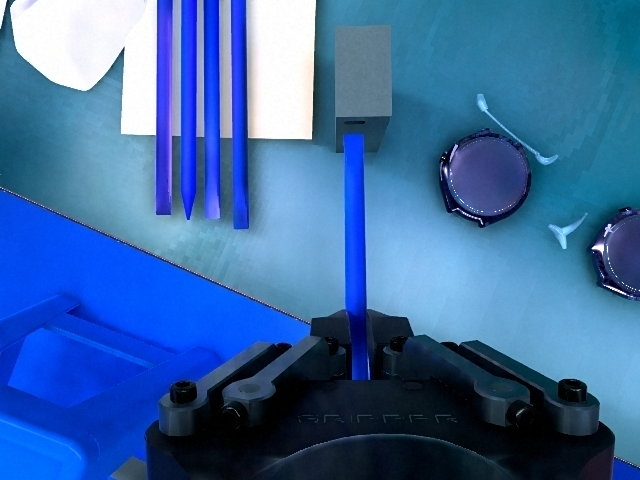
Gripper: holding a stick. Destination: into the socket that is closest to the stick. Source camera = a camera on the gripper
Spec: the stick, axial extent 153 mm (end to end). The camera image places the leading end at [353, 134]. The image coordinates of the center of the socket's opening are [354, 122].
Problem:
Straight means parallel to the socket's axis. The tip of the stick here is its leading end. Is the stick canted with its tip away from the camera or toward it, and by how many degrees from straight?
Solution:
Tip away from the camera, 13°

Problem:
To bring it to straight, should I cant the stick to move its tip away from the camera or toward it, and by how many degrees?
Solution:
Tip toward the camera, 13°

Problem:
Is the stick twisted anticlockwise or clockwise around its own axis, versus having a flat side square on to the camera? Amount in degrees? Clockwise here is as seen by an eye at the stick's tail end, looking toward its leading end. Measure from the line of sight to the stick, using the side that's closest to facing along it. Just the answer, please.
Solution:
0 deg

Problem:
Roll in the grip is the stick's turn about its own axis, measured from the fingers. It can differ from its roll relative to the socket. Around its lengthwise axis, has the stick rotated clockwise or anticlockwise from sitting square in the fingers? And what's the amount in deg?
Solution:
Anticlockwise, 2 deg

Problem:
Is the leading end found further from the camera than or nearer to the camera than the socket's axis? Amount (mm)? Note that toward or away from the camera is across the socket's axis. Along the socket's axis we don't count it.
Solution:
Nearer, 1.9 mm
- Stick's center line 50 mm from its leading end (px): [355, 248]
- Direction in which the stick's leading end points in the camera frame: [0.00, -0.96, 0.27]
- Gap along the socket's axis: 5.5 mm
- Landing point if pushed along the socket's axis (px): [353, 121]
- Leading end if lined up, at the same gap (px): [354, 135]
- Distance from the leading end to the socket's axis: 1.9 mm
